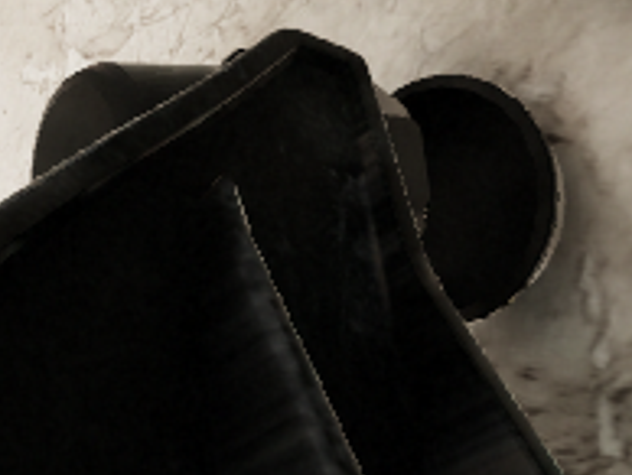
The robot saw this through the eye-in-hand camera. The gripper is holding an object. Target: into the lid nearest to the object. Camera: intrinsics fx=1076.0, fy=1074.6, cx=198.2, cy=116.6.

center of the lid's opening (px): [434, 197]
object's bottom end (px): [345, 189]
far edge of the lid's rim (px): [345, 181]
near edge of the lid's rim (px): [537, 216]
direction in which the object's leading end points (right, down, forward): [0.81, 0.08, 0.58]
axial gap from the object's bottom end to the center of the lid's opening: 17.9 mm
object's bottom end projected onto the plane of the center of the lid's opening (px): [421, 203]
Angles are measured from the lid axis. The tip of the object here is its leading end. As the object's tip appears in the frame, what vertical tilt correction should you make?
Tip tilted down
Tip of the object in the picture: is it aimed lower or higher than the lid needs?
higher
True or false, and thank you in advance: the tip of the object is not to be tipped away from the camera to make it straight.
False
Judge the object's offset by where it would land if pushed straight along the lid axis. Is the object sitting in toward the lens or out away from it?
out
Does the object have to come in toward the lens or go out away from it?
in
